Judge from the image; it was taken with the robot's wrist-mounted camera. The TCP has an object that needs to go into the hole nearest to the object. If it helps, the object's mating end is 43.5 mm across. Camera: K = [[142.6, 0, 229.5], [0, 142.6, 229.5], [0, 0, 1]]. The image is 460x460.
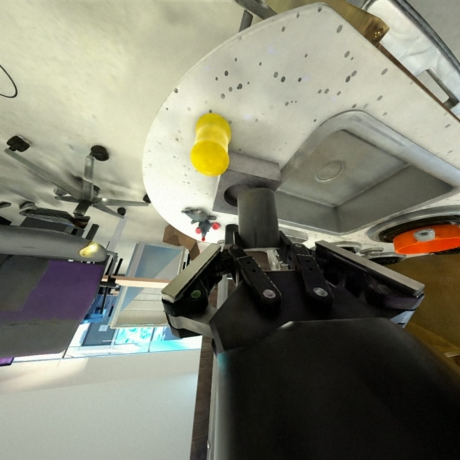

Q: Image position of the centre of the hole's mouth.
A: (241, 196)

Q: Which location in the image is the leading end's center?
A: (255, 196)

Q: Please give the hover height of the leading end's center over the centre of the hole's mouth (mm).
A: 8

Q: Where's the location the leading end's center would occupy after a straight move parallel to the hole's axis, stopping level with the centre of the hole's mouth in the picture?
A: (255, 191)

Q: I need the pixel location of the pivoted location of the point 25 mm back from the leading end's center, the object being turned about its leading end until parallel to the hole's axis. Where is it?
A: (256, 214)

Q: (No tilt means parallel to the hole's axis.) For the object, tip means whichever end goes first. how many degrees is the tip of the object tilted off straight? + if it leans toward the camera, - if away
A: +15°

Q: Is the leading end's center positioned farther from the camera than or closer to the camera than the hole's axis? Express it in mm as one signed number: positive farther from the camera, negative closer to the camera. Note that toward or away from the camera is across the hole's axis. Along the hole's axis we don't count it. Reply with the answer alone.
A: -8

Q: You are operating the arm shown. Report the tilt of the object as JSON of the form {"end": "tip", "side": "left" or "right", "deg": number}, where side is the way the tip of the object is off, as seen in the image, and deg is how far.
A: {"end": "tip", "side": "left", "deg": 2}

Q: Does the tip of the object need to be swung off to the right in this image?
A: Yes.
